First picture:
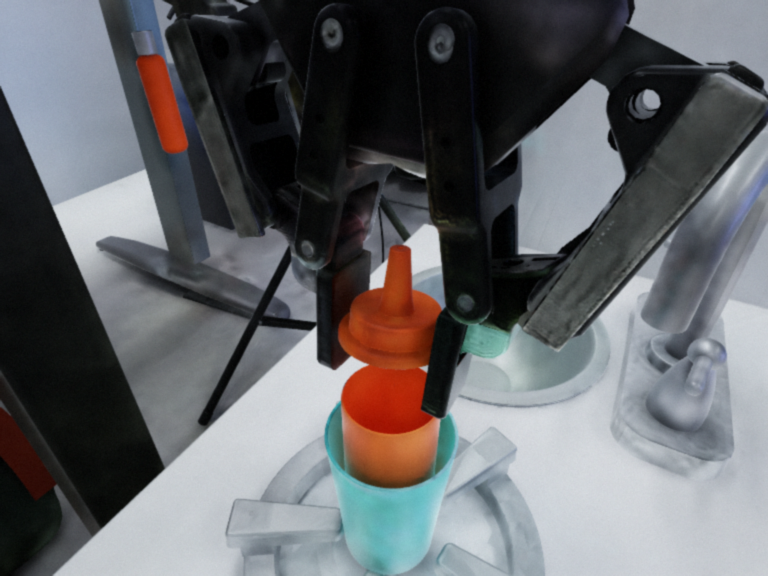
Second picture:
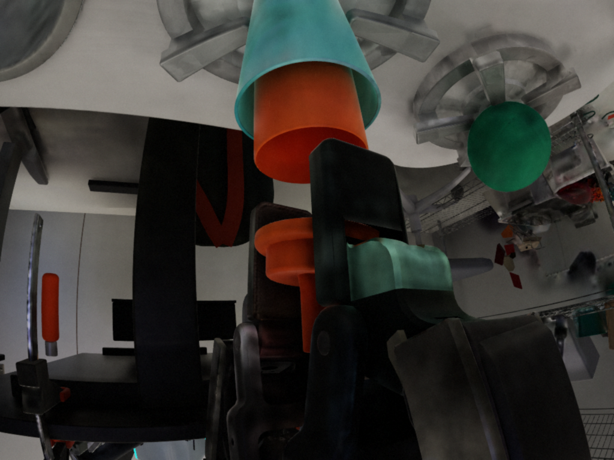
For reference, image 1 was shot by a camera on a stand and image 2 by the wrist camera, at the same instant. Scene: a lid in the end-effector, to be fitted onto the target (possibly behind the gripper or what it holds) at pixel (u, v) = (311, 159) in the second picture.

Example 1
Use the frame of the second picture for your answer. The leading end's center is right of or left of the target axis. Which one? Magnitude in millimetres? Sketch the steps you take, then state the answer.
Leading end at (320, 241), target at (311, 159)
Gap along the axis ≈ 26.0 mm
Pushed straight on, it lands at (310, 159)
Its miss has a component of 0.9 px left
Scale that way ≈ 3.28 px/mm
Offset = 0.9 / 3.28 = 0.3 mm
=> left, 0.3 mm

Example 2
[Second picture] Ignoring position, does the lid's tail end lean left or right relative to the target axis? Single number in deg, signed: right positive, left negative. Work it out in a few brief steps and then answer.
Leading end at (320, 241)
20 mm back along its center line: (316, 314)
If it were straight, that would be at (327, 314)
The difference has a component of 10.8 px left
At about 3.84 px/mm, that's 10.8 / 3.84 = 2.8 mm
Its tail end leans asin(2.8 / 20) = 8° that way, so its leading end points right
=> -8

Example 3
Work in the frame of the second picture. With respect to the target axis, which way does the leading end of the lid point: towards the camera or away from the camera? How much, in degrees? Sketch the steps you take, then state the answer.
If it were straight, the lid would be seen about 75° from end-on
It's seen about 73° from end-on
Its tail end leans 75 - 73 = 2° towards the camera, so its leading end points away from the camera
=> away, 2°
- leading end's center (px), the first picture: (394, 336)
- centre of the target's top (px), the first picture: (391, 394)
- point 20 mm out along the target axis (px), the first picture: (393, 351)
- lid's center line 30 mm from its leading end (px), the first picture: (400, 247)
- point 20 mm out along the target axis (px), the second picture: (318, 220)
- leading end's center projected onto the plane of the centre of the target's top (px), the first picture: (392, 393)
